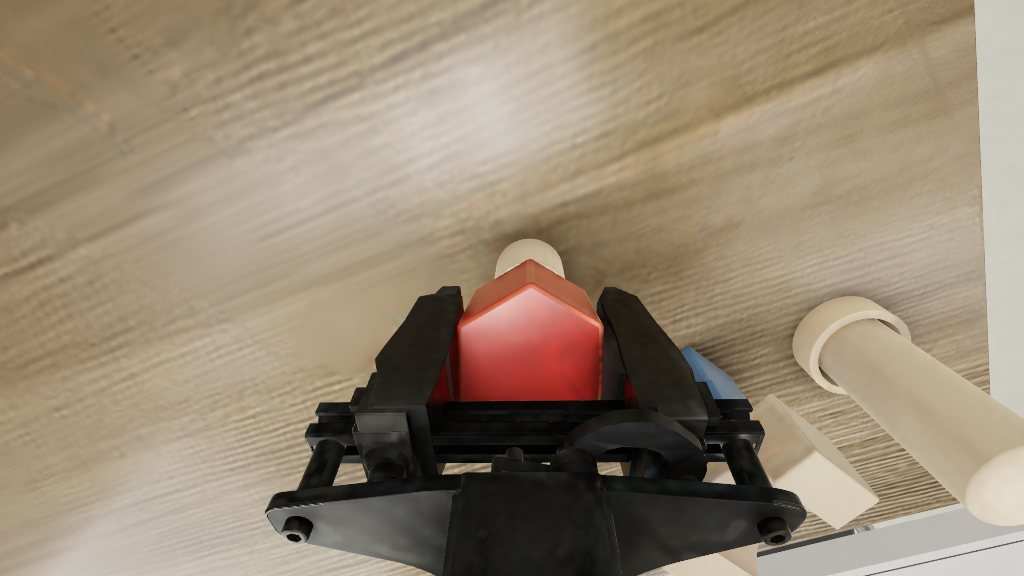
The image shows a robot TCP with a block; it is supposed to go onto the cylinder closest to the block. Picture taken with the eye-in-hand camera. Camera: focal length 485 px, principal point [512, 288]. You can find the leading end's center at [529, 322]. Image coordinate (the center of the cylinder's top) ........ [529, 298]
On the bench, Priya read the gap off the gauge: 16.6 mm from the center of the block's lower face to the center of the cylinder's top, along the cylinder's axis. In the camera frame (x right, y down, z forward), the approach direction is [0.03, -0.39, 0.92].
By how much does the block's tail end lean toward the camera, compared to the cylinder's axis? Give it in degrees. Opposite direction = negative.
10.4
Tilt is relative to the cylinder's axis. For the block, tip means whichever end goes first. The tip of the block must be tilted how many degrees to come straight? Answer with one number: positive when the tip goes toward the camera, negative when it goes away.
+10.4°
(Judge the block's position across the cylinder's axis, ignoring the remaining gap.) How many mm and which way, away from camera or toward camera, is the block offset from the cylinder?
2 mm away from the camera.
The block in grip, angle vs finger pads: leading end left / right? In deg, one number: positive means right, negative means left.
0.1
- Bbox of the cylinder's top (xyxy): [491, 262, 568, 331]
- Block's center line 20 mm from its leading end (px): [530, 341]
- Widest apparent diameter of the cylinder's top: 77 px
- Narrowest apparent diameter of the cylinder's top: 69 px
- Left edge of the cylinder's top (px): [491, 299]
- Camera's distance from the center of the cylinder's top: 18.1 cm
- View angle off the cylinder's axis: 24.1 degrees
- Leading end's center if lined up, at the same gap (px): [530, 318]
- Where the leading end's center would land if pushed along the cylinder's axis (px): [529, 302]
